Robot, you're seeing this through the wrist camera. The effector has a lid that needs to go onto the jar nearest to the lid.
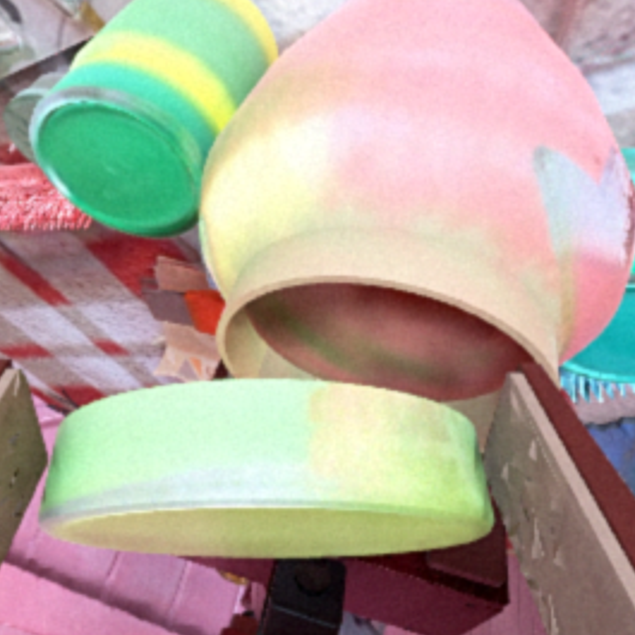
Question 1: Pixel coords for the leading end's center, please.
(268, 451)
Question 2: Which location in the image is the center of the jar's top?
(372, 382)
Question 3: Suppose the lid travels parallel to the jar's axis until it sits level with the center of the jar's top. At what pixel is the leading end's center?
(294, 357)
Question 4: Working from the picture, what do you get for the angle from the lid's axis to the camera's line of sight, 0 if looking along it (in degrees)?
76.7 degrees
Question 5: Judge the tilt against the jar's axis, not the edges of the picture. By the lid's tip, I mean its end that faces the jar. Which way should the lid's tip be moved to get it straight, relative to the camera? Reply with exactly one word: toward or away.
away
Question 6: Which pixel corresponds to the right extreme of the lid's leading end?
(467, 451)
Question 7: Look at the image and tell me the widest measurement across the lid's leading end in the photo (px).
419 px
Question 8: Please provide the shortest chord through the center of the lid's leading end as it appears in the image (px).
110 px
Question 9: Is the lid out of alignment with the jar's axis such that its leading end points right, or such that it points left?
Left
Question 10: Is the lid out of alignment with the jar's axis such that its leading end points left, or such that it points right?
Left
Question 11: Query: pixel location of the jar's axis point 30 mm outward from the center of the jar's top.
(351, 517)
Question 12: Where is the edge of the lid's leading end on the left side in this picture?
(68, 451)
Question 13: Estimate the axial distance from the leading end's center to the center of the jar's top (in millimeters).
22.7 mm
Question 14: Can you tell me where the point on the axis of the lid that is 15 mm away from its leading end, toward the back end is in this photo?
(267, 532)
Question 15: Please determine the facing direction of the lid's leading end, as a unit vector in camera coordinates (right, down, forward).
[0.00, -0.81, 0.58]
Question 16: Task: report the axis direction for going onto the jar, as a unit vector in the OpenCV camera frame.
[0.26, -0.72, 0.64]
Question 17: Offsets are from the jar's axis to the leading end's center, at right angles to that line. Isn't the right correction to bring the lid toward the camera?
No
